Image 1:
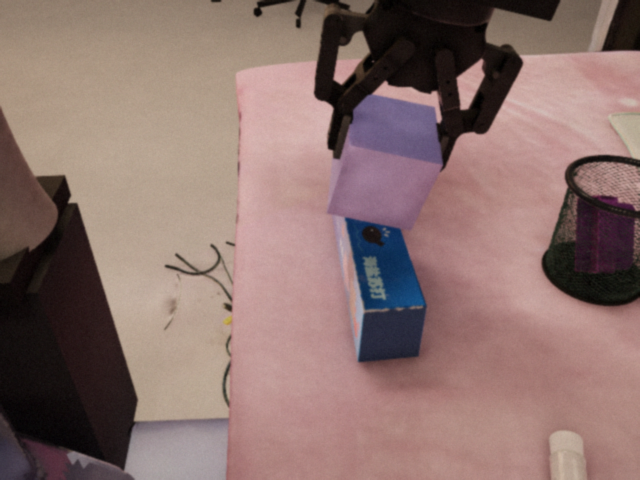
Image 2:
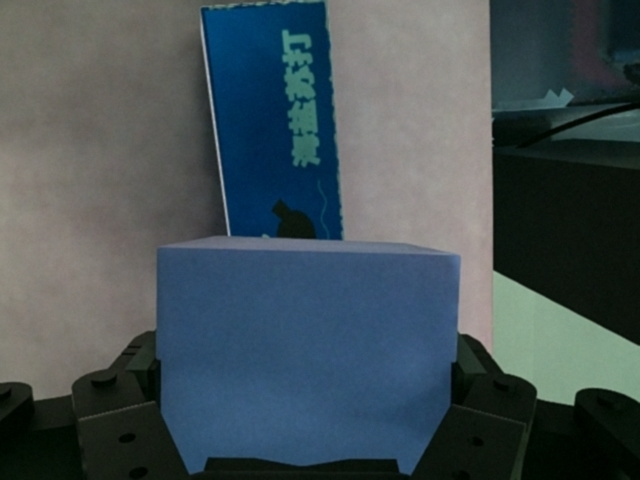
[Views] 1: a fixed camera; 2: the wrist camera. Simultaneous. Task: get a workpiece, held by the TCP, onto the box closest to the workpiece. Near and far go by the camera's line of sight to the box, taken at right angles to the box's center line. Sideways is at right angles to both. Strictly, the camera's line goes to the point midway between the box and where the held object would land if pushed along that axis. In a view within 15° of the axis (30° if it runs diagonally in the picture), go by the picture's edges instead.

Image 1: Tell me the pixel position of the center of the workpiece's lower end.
x=369, y=192
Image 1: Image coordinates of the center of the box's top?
x=371, y=220
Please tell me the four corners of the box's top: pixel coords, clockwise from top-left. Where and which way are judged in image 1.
x=331, y=160, x=377, y=158, x=427, y=306, x=363, y=310
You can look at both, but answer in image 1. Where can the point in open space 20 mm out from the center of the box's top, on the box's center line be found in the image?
x=372, y=200
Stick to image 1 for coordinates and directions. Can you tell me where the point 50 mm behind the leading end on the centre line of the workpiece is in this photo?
x=387, y=146
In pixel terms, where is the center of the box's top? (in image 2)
x=294, y=286
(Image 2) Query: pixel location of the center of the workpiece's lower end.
x=308, y=335
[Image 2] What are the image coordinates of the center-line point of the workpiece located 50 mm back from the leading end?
x=305, y=376
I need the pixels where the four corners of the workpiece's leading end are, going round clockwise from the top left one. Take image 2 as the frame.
x=216, y=235, x=407, y=243, x=398, y=433, x=209, y=426
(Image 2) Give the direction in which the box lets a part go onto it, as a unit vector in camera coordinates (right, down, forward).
[-0.22, -0.22, 0.95]
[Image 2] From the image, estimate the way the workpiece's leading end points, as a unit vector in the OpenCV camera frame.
[-0.01, -0.03, 1.00]
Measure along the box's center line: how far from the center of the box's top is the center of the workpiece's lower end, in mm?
20.0 mm
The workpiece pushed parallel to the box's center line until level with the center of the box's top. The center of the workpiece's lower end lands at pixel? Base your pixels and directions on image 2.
x=298, y=315
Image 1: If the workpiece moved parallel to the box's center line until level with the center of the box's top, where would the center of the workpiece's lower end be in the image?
x=368, y=212
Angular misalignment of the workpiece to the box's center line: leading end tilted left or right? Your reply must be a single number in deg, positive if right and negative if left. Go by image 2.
5.7
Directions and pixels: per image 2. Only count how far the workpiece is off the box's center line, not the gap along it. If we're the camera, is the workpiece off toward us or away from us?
away from us
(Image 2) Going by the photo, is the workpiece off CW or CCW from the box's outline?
It's off 8.5° CW.
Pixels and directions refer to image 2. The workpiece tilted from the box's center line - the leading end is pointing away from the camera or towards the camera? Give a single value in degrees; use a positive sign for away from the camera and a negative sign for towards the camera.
15.3
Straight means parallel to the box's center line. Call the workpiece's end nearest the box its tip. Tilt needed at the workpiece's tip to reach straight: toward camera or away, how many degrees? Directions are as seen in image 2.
Toward, 15.3°
